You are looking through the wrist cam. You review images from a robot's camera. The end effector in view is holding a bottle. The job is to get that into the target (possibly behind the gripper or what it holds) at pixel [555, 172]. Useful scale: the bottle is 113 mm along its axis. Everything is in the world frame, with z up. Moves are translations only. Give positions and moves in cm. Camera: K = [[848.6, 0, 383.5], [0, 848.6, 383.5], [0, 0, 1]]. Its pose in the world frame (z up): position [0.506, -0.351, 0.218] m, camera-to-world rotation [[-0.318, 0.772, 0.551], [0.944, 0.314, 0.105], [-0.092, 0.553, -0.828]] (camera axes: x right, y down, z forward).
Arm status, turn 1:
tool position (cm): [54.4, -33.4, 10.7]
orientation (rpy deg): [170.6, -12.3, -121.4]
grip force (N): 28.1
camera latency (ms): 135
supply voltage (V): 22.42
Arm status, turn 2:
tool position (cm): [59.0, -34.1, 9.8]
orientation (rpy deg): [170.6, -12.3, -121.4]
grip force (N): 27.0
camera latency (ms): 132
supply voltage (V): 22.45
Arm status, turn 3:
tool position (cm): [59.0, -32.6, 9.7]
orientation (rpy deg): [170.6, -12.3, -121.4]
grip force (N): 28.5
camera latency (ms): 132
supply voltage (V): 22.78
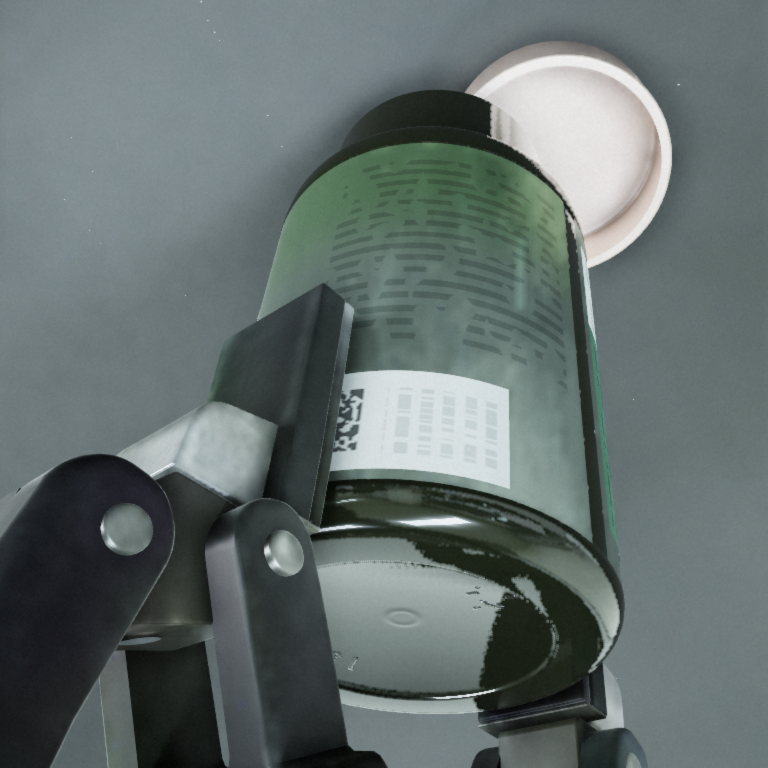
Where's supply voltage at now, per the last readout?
22.78 V
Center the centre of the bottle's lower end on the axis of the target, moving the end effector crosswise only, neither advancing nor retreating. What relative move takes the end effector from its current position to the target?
[-1.0, 2.6, 0.0]
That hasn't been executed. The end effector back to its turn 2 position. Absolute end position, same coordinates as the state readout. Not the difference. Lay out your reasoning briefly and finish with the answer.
Now at [59.0, -32.6, 9.7]
Move by [0.0, -1.5, 0.1]
x: 59.0 + 0.0 = 59.0
y: -32.6 - 1.5 = -34.1
z: 9.7 + 0.1 = 9.8
=> [59.0, -34.1, 9.8]
